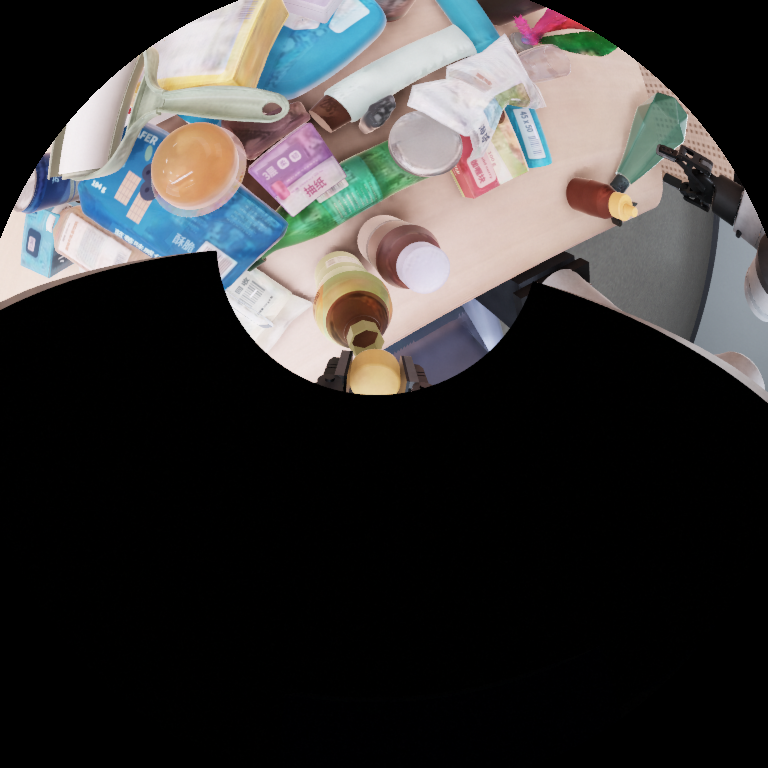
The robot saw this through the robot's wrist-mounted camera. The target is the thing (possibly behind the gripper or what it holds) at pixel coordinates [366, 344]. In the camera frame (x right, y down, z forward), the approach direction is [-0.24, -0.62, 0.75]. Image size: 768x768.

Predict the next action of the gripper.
Swing the held part's back end 13 deg right and 4 deg to the far side, pivoting on its leading end. Shift the held part 1.5 mm to the near side. Then push it straight on.

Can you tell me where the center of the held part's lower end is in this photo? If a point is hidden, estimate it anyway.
[375, 368]

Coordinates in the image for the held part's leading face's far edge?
[381, 386]

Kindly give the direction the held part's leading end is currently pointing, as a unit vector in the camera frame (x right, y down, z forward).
[-0.01, -0.63, 0.78]

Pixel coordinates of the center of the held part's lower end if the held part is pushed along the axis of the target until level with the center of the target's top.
[366, 346]

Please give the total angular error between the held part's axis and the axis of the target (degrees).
13 deg
